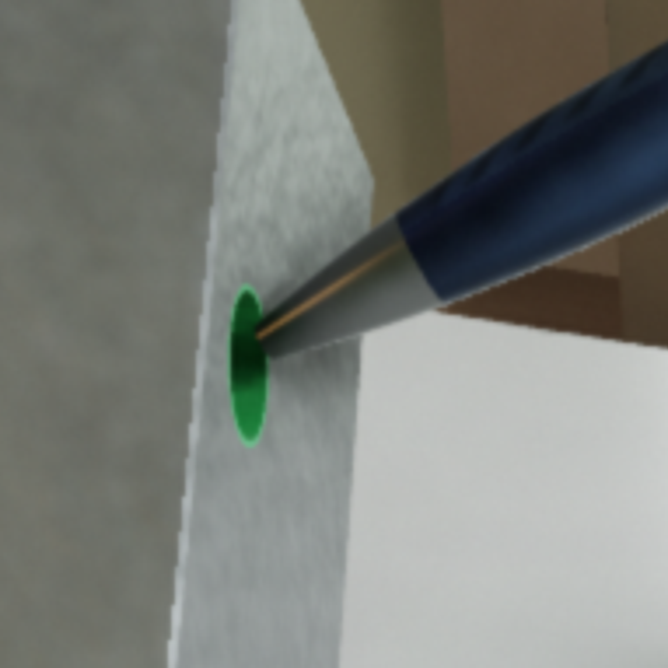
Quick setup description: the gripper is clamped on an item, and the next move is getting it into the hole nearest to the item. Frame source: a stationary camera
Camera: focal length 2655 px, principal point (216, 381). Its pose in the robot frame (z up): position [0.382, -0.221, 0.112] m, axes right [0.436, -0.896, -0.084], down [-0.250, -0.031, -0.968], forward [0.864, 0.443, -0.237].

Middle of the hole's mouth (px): (248, 366)
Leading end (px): (264, 342)
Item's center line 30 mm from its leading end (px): (597, 163)
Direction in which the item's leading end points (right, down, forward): [-0.86, 0.46, 0.23]
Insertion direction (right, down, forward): [-0.97, 0.02, 0.26]
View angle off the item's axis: 78.2°

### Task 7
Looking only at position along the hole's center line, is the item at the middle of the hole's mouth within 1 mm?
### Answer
Yes
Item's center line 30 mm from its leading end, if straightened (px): (641, 333)
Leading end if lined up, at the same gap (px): (260, 365)
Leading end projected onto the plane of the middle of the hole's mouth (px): (253, 343)

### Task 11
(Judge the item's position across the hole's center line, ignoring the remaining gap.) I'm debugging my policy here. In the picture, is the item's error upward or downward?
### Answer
Upward

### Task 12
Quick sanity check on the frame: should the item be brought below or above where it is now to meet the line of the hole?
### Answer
Below

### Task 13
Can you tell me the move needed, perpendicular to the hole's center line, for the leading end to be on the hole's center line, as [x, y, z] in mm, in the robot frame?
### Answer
[-1.8, -0.4, -1.4]

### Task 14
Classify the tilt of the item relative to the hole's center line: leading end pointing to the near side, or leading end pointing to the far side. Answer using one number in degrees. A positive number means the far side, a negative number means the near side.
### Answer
-0.7

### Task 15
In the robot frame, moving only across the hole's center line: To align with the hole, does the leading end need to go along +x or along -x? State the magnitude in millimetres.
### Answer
-x, 1.8 mm

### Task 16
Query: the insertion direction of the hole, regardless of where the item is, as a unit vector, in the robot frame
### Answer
[-0.20, 0.98, 0.00]

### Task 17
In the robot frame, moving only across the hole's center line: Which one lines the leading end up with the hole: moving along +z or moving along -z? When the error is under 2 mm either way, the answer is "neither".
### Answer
neither

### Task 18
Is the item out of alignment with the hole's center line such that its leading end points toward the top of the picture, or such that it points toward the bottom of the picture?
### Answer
Down

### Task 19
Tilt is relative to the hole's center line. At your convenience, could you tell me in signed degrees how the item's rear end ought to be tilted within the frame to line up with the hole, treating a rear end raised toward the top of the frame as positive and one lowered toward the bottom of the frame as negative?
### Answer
-26.3°

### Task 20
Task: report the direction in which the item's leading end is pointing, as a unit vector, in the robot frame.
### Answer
[-0.29, 0.85, -0.43]
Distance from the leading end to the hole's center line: 2.3 mm
